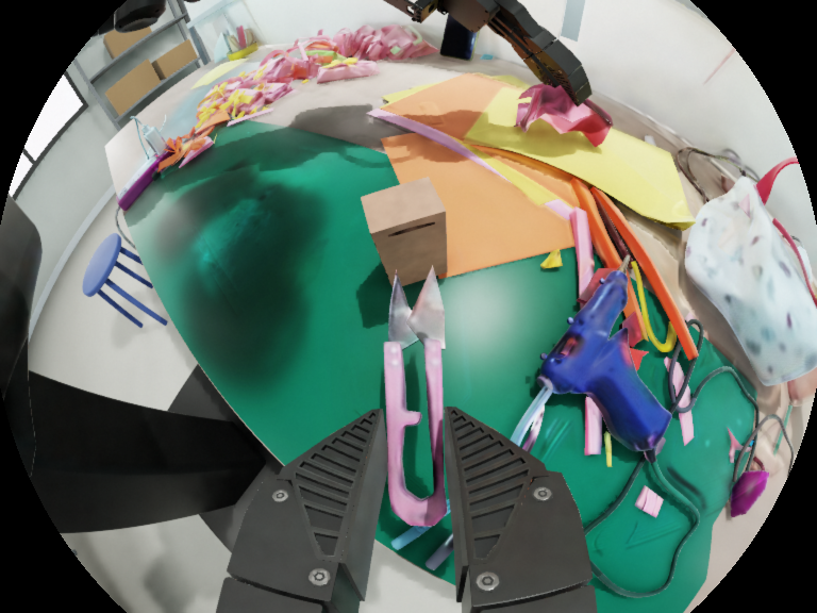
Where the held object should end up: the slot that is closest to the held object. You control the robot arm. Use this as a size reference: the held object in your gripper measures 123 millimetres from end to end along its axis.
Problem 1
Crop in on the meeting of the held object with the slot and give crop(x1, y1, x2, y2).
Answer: crop(250, 170, 570, 490)
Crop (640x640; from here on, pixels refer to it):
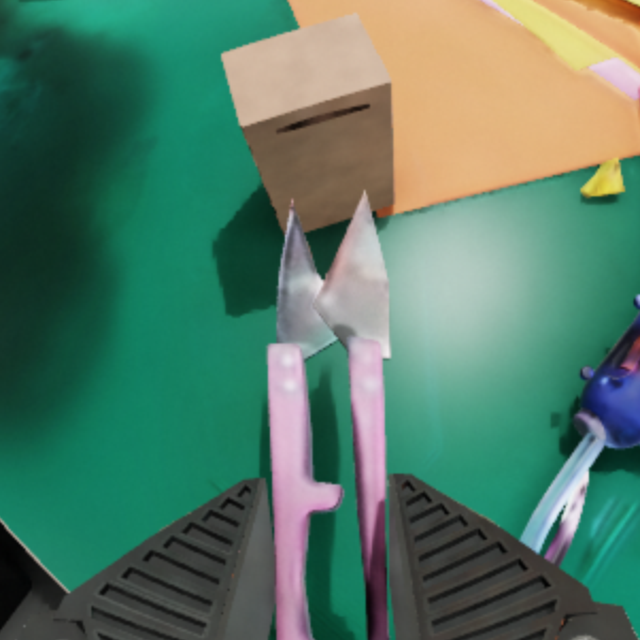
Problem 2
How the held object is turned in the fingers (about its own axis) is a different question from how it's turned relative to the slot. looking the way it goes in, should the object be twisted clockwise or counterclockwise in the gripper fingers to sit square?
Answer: clockwise
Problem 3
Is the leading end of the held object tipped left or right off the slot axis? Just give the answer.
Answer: right
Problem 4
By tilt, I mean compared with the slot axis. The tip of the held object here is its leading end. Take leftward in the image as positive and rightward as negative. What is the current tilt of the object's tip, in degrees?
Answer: -13°
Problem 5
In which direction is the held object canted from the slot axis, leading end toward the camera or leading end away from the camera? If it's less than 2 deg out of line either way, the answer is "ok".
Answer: away
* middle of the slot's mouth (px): [323, 117]
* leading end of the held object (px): [328, 195]
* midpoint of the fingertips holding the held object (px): [330, 535]
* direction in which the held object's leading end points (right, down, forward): [-0.02, -0.87, 0.50]
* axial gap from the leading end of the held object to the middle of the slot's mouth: 24 mm
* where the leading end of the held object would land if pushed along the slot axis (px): [304, 127]
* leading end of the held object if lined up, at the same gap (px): [349, 185]
